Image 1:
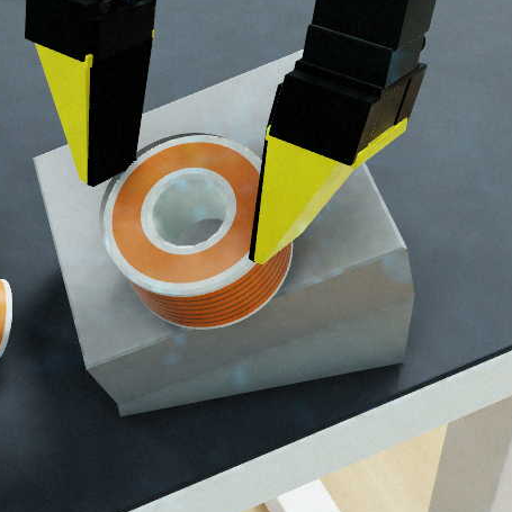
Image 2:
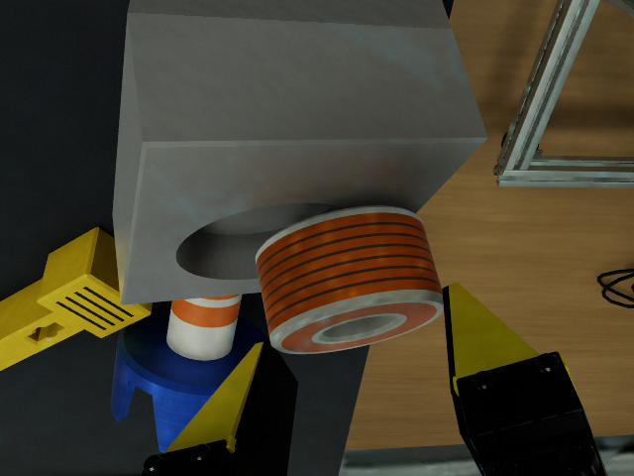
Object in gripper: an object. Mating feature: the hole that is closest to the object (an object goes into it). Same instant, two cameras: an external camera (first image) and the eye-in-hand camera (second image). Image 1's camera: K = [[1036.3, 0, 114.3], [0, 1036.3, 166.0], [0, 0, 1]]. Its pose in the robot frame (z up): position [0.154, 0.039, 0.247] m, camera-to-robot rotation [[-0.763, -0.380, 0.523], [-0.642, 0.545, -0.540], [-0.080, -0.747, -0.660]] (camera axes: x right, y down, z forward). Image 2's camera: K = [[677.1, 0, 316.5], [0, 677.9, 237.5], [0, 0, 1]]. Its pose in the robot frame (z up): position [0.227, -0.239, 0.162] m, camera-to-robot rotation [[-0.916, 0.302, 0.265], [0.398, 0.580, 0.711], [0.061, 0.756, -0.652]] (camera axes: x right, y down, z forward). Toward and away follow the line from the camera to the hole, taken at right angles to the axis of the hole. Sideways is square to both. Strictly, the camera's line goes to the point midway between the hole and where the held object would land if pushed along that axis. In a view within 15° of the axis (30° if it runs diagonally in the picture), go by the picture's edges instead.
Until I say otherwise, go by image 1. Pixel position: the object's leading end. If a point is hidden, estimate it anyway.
(209, 251)
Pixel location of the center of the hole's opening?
(182, 206)
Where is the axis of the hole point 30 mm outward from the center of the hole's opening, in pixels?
(152, 149)
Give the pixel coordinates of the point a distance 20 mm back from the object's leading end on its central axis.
(191, 216)
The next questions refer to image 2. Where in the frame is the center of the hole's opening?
(271, 245)
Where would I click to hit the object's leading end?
(338, 242)
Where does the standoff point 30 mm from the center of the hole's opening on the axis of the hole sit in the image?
(292, 360)
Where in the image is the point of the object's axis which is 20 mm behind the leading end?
(356, 316)
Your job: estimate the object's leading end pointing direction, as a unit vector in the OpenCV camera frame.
[-0.20, -0.91, 0.36]
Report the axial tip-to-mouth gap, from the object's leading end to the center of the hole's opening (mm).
1.7 mm
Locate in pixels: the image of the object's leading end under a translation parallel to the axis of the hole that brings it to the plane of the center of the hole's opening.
(337, 236)
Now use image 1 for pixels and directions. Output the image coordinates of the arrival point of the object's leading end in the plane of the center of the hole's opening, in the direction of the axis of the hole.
(210, 254)
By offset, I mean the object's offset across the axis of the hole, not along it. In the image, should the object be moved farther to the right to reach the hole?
No
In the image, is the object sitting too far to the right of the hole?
Yes
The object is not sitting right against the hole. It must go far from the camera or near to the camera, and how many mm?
Far from the camera, by 17.5 mm.
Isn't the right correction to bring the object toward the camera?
No
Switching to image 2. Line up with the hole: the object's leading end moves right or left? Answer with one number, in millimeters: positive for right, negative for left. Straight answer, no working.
-17.2
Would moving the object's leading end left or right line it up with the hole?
left
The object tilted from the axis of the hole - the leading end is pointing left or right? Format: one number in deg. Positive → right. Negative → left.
0
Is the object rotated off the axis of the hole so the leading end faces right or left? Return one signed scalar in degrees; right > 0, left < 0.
0
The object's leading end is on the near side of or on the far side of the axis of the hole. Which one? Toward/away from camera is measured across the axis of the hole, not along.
far side
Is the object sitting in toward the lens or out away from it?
out
